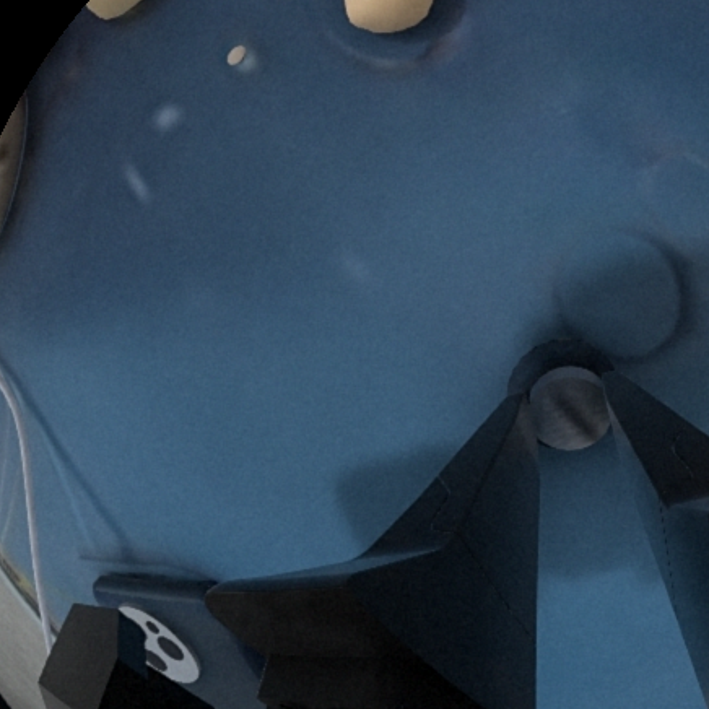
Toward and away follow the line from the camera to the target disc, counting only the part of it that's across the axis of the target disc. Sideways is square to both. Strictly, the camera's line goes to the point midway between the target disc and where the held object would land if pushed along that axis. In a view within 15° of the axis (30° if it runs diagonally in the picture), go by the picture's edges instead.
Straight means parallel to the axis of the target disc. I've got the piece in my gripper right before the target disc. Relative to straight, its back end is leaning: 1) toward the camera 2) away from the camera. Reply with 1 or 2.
2

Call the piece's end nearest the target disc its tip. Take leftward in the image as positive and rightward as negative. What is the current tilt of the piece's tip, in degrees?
-11°

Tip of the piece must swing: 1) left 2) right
1
